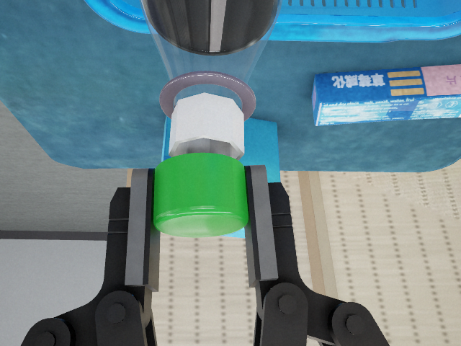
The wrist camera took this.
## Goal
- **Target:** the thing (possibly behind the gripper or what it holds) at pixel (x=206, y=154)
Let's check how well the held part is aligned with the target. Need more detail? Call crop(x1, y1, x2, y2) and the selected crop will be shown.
crop(130, 100, 290, 260)
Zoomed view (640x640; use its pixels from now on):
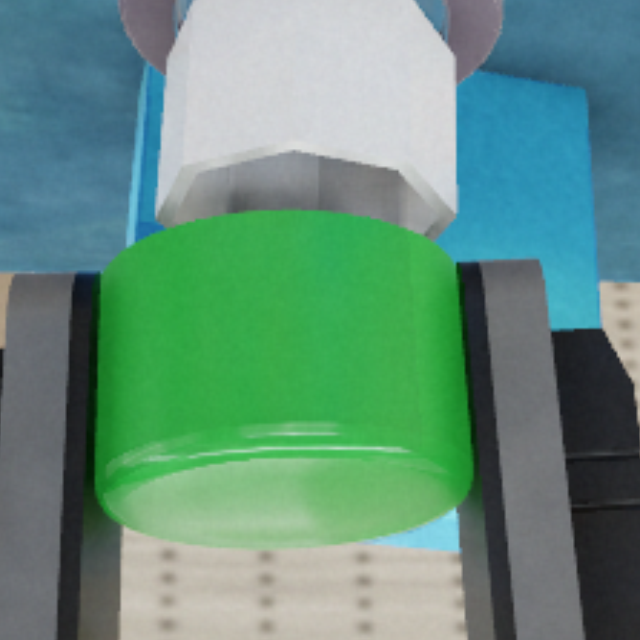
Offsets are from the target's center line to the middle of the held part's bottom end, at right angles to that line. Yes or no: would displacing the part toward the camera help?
Yes
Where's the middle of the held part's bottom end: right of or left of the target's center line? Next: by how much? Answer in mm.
left, 1.9 mm
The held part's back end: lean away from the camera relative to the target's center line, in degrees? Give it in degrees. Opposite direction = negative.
1
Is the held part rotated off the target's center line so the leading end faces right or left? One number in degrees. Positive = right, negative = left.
-3
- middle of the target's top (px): (305, 217)
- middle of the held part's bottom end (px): (280, 290)
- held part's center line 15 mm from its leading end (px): (285, 459)
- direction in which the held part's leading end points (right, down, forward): [-0.06, -0.91, 0.40]
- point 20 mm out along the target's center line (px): (299, 444)
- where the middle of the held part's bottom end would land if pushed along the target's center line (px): (282, 245)
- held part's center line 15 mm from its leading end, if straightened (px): (274, 457)
